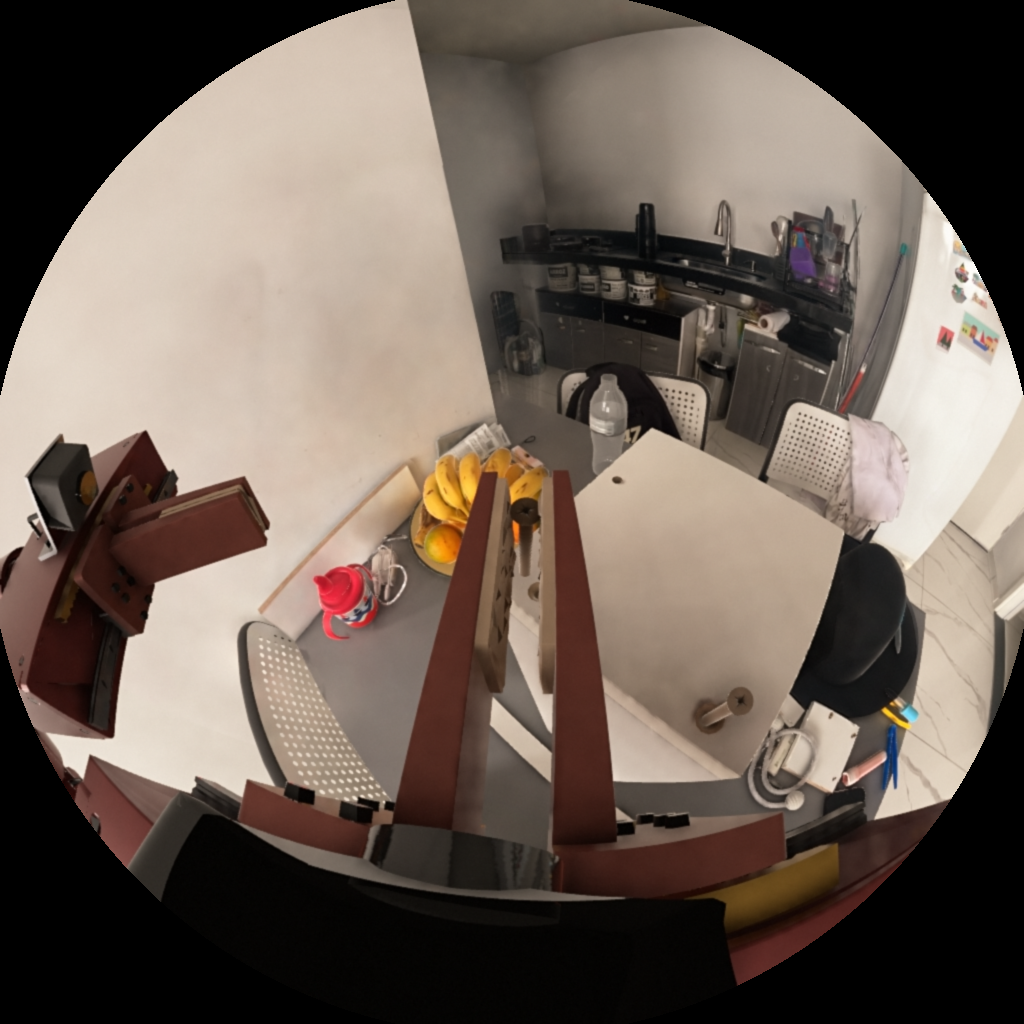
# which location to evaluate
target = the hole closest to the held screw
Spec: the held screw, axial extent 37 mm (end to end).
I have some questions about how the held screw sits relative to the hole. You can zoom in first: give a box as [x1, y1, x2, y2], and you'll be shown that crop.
[460, 500, 600, 640]
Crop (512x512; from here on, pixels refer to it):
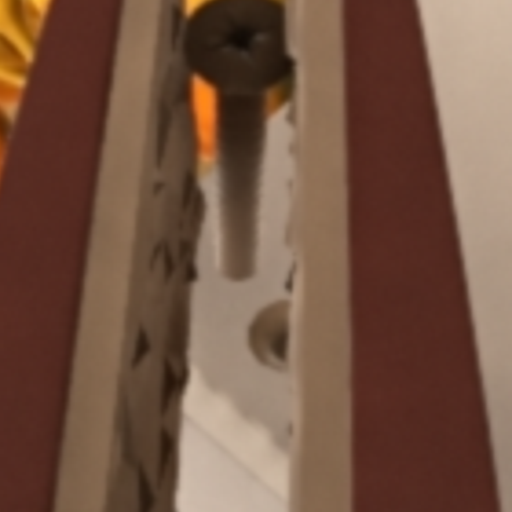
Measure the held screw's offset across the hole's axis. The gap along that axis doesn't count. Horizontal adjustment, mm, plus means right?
3.6 mm
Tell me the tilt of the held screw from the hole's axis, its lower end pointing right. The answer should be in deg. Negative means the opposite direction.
-6
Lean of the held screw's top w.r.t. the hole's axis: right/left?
right
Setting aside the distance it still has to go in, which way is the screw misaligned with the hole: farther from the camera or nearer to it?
Nearer
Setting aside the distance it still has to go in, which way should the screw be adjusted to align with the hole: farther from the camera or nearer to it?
Farther
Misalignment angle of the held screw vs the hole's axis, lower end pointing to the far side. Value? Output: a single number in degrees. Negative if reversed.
9
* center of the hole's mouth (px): [288, 334]
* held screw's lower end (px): [237, 284]
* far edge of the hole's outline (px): [282, 305]
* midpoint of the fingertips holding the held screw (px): [245, 48]
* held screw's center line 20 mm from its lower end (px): [239, 171]
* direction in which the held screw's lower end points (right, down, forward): [0.02, 0.56, 0.83]
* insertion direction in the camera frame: [0.15, 0.67, 0.73]
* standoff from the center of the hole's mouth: 13.2 mm
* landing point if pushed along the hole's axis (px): [254, 359]
